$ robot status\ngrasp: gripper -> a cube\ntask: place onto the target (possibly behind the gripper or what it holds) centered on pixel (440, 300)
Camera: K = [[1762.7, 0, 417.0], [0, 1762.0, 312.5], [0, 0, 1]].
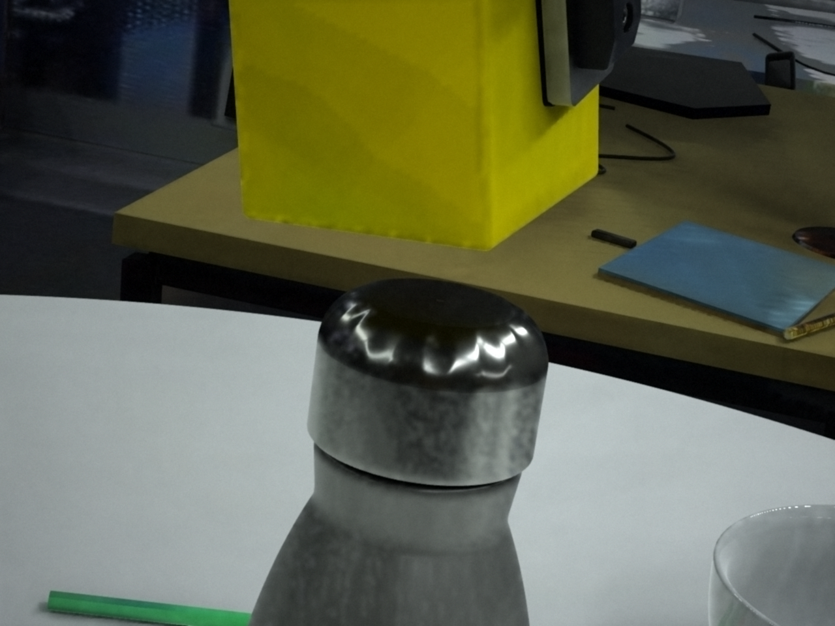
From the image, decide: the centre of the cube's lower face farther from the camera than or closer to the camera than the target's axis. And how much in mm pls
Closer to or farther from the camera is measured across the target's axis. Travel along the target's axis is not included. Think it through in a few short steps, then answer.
Leading end at (425, 197), target at (440, 300)
Gap along the axis ≈ 17.1 mm
Pushed straight on, it lands at (413, 285)
Its miss has a component of 11.2 px farther from the camera
Scale that way ≈ 1.56 px/mm
Offset = 11.2 / 1.56 = 7.2 mm
So: Farther, 7.2 mm
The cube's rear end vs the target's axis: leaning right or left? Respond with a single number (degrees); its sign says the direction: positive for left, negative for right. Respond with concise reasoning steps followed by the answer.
Leading end at (425, 197)
30 mm back along its center line: (420, 36)
If it were straight, that would be at (448, 36)
The difference has a component of 26.7 px left
At about 5.59 px/mm, that's 26.7 / 5.59 = 4.8 mm
Its rear end leans asin(4.8 / 30) = 9° that way, so its leading end points right
So: 9
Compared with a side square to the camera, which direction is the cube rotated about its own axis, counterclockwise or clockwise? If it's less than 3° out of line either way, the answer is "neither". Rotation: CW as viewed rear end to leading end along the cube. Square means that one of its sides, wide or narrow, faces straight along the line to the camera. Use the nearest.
Clockwise
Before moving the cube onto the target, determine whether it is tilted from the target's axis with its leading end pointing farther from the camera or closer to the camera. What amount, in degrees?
Farther, 4°
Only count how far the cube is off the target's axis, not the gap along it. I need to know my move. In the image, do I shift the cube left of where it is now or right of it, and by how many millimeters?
Right of it, 5.4 mm
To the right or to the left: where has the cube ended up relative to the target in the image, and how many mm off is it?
To the left, 5.4 mm
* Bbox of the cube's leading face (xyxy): [240, 150, 600, 254]
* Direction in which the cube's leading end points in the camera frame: [0.03, 0.93, 0.36]
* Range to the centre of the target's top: 32.3 cm
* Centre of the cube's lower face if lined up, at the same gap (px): (453, 211)
